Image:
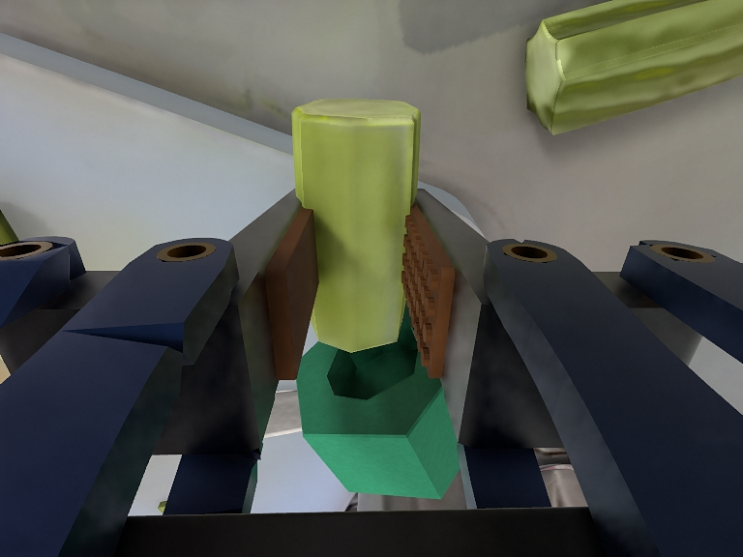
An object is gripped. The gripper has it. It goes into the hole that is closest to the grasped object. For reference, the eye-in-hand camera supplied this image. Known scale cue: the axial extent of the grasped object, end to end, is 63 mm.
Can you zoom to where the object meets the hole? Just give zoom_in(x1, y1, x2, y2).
zoom_in(70, 10, 510, 450)
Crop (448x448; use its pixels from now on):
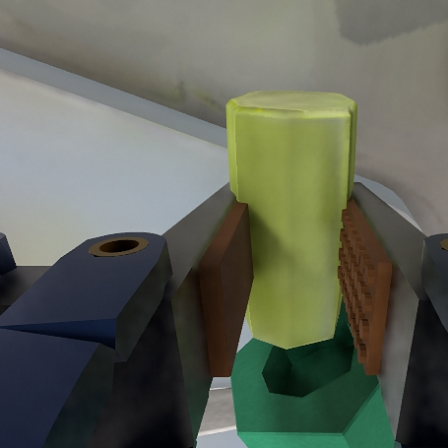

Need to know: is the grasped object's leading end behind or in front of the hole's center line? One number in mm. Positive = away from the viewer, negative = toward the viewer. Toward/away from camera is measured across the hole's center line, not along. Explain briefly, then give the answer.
Leading end at [293, 317], hole at [308, 354]
Gap along the axis ≈ 14.0 mm
Pushed straight in, it lands at [309, 347]
Its miss has a component of 5.7 px away from the viewer
Scale that way ≈ 2.04 px/mm
Offset = 5.7 / 2.04 = 2.8 mm
Answer: 2.8

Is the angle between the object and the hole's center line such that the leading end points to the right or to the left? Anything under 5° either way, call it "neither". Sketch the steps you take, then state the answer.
Leading end at [293, 317]
50 mm back along its center line: [295, 159]
If it were straight, that would be at [217, 172]
The difference has a component of 72.8 px to the right
At about 4.09 px/mm, that's 72.8 / 4.09 = 17.8 mm
Its back end leans asin(17.8 / 50) = 21° that way, so its leading end points to the left
Answer: Left

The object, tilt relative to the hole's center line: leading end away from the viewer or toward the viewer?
Away

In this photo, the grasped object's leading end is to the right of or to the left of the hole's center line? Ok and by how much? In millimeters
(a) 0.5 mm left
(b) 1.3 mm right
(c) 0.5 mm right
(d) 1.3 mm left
b

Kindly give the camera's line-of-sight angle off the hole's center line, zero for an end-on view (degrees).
48°

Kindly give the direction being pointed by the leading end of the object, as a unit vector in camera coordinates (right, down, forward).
[-0.03, 0.82, 0.57]
